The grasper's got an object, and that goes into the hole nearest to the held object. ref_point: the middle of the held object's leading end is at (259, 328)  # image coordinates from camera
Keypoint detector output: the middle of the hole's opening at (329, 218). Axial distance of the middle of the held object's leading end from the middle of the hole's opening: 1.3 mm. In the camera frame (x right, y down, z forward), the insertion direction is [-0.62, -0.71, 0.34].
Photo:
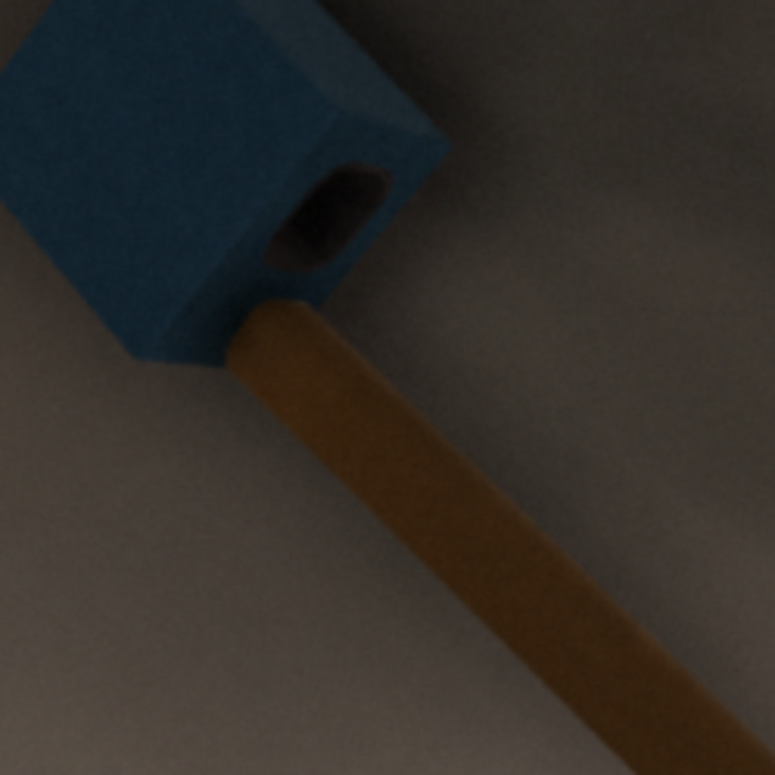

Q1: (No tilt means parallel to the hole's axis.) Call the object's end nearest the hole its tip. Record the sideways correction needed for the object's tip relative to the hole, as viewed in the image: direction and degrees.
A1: Right, 4°
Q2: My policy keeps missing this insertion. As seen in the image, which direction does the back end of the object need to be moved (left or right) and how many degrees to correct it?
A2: Left, 4 degrees
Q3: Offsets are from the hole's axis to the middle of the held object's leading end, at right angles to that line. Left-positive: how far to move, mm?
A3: -9.2 mm
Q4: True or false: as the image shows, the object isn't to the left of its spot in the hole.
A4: False
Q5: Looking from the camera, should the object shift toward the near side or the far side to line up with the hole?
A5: Near side
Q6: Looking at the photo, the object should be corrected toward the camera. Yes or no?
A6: Yes
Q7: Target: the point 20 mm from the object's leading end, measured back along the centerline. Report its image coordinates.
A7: (443, 508)
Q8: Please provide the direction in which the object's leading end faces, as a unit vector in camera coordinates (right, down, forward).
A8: [-0.67, -0.66, 0.33]
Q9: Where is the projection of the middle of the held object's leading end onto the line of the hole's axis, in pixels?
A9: (340, 231)
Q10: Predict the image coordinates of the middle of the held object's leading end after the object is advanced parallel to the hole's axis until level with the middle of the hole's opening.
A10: (248, 316)
